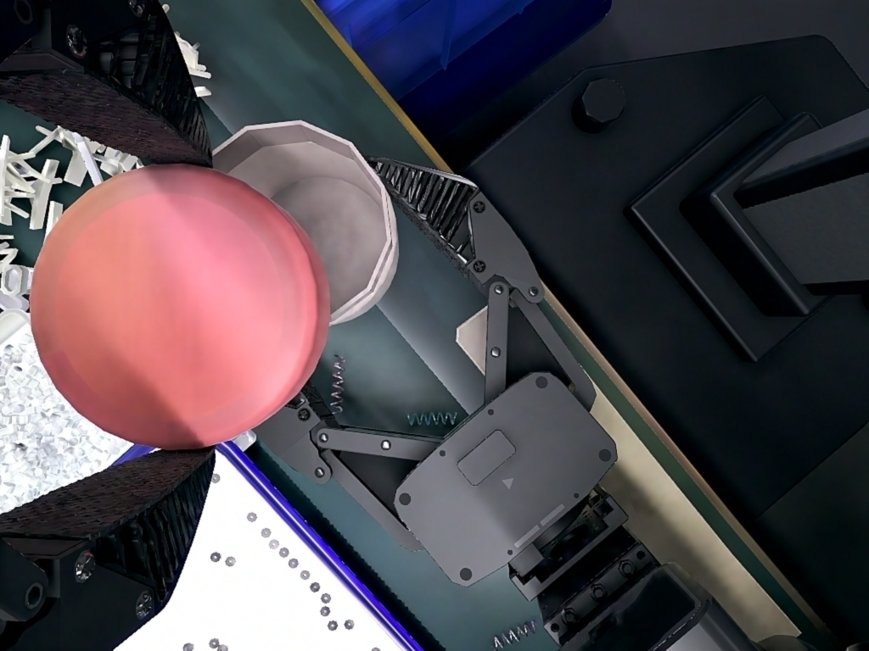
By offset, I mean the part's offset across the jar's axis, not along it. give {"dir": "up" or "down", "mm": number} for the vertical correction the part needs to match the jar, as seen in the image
{"dir": "up", "mm": 28}
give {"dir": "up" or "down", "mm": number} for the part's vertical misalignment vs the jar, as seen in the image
{"dir": "down", "mm": 28}
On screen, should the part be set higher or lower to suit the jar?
higher
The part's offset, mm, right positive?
-22 mm
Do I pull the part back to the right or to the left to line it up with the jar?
right
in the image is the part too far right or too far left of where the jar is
too far left
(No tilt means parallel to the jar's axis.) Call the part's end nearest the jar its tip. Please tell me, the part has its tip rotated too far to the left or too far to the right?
Too far to the right.
